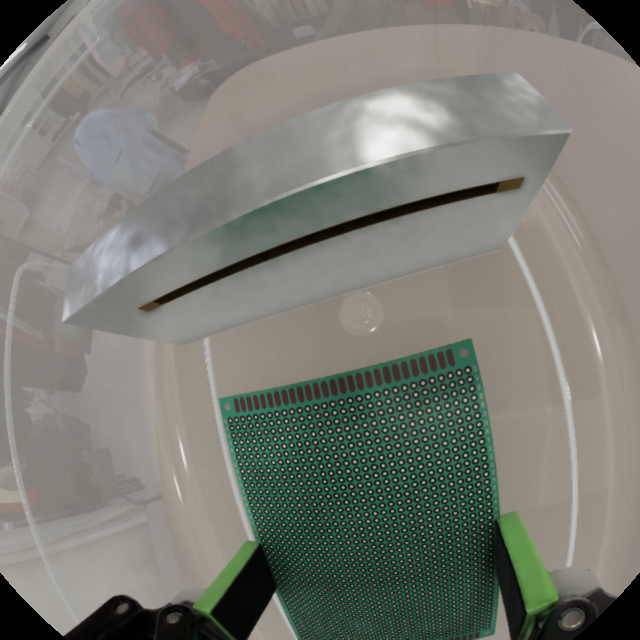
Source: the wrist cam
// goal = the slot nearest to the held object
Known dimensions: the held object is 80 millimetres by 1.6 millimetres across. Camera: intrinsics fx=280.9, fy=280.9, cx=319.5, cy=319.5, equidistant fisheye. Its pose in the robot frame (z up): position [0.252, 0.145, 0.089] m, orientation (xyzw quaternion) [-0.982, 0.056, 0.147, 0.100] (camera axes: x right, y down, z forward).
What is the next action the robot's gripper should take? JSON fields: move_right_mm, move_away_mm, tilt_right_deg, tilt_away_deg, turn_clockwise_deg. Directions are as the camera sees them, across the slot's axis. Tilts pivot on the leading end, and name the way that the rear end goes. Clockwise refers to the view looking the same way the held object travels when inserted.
{"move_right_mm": 0.3, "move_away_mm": -31.9, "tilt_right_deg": 0, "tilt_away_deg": -2, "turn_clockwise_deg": 1}

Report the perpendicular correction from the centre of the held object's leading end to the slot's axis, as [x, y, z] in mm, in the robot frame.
[8.4, 1.1, 30.7]

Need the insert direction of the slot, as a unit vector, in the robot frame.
[-0.13, 0.99, 0.00]

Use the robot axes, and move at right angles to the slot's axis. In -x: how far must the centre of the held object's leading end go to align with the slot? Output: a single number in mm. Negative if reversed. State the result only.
-8.4
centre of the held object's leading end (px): (331, 375)
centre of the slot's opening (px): (304, 241)
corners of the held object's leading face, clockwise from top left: (218, 398), (471, 337), (469, 338), (221, 397)
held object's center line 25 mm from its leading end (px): (350, 459)
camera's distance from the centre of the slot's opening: 5.6 cm
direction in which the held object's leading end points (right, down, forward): [-0.21, -0.95, 0.22]
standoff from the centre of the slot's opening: 24.3 mm
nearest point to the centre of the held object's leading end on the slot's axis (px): (331, 365)
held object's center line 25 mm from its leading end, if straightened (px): (350, 459)
